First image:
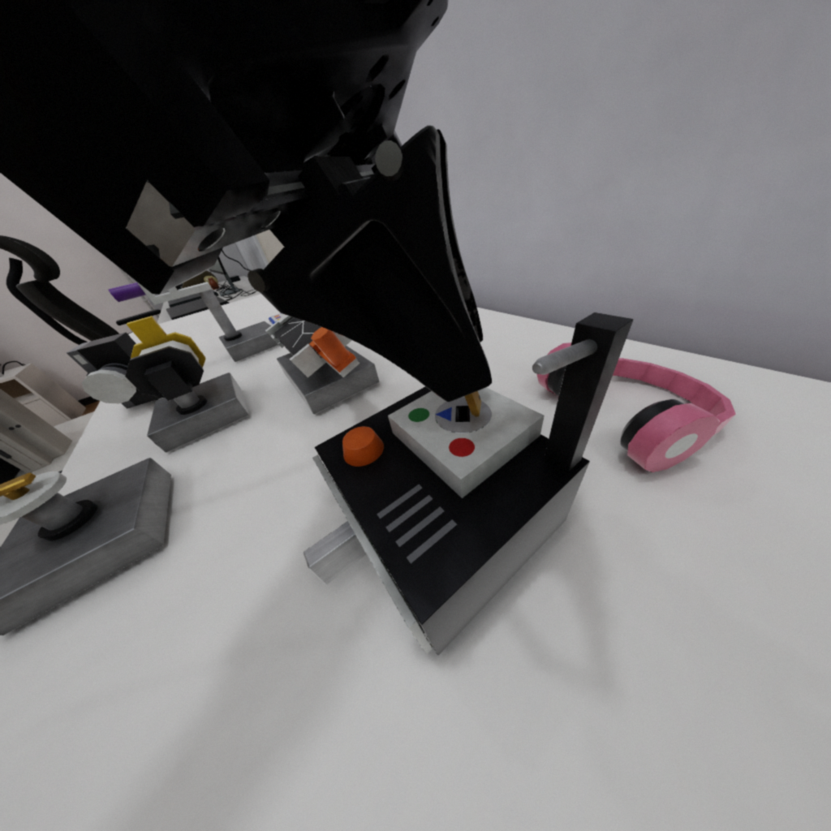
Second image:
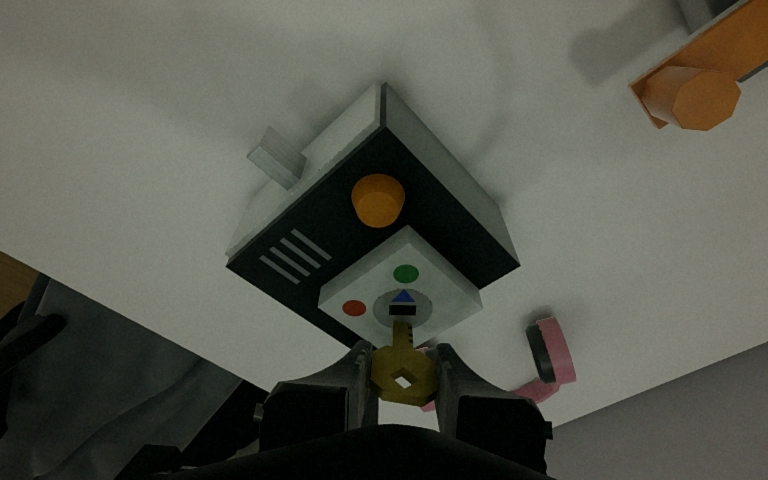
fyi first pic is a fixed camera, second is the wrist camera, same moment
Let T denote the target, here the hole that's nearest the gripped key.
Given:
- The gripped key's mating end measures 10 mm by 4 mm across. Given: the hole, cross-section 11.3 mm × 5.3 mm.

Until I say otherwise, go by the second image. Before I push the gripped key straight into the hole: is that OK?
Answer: No. Swing the gripped key's rear end 16° away from the camera, pivoting on its leading end. Twist it 9° counterclockwise, as seen from its rear end. Move the gripped key 1 mm right and 8 mm towards the camera. Then slide it straight in.
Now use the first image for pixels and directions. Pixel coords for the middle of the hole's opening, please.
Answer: (462, 413)
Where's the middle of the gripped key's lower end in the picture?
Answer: (478, 411)
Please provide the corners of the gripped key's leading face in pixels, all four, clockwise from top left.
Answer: (476, 406), (482, 405), (480, 417), (474, 417)
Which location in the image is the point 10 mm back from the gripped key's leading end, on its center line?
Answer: (472, 397)
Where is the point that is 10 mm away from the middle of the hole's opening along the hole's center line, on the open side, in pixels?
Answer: (461, 398)
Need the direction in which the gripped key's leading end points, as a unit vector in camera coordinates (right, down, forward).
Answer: [0.41, 0.71, 0.57]
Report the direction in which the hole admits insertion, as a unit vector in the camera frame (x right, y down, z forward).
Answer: [0.15, 0.76, 0.63]
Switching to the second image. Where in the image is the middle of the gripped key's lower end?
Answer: (401, 322)
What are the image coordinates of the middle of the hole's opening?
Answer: (402, 310)
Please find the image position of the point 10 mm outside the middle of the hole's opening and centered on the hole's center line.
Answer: (403, 325)
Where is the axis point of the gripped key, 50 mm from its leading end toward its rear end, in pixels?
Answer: (403, 392)
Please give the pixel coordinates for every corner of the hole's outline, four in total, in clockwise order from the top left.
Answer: (390, 305), (415, 306), (414, 314), (390, 314)
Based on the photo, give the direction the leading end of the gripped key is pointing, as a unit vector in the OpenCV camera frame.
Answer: [0.02, -0.38, 0.92]
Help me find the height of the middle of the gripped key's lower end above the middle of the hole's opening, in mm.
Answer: 1 mm
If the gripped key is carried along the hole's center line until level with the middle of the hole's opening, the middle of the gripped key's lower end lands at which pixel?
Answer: (401, 321)
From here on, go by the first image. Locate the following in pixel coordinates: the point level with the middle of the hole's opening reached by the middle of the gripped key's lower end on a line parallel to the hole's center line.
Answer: (478, 413)
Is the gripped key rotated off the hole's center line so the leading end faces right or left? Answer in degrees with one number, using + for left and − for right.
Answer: -16
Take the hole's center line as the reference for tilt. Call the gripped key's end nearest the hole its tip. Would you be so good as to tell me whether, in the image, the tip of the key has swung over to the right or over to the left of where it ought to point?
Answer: It has swung 16° over to the right.
